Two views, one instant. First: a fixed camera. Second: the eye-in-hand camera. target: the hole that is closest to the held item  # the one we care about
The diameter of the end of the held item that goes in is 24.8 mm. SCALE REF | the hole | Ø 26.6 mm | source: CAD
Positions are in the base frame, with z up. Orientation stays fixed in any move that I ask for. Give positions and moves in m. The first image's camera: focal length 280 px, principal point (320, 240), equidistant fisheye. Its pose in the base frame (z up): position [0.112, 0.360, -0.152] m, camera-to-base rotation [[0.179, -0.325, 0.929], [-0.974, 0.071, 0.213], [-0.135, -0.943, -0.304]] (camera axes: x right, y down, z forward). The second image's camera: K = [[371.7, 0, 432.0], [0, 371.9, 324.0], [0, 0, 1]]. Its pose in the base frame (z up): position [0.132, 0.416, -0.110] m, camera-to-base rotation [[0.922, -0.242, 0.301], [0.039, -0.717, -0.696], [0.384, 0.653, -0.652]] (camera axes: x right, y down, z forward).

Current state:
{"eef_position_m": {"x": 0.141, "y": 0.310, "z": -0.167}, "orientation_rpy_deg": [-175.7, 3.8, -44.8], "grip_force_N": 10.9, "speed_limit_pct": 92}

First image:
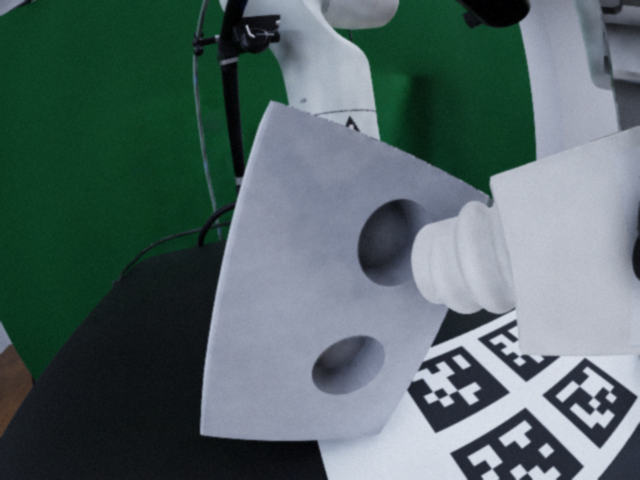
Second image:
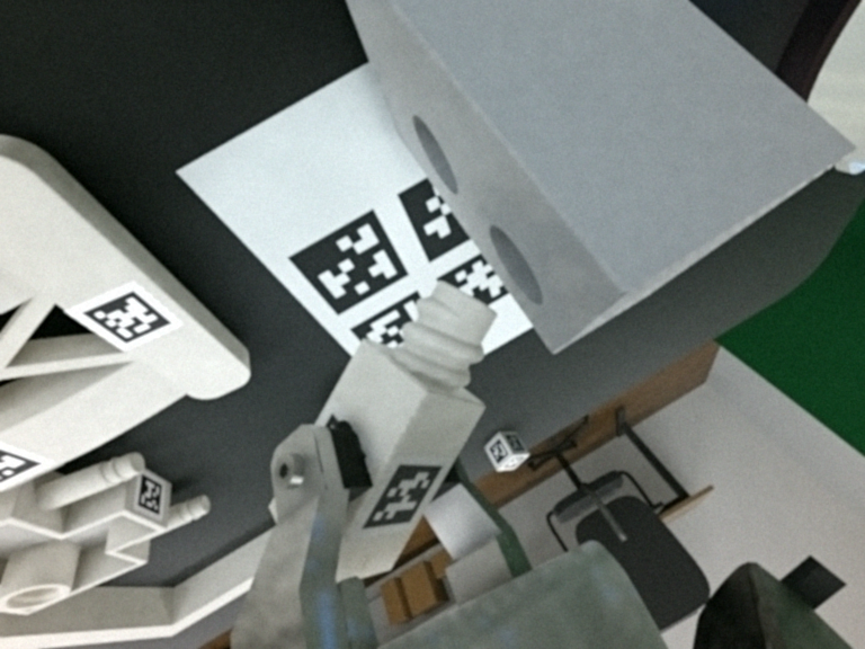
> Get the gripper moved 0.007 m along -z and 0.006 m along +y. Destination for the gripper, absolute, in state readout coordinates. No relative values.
{"x": 0.141, "y": 0.316, "z": -0.174}
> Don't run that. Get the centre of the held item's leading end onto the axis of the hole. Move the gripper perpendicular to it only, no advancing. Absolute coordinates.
{"x": 0.140, "y": 0.311, "z": -0.166}
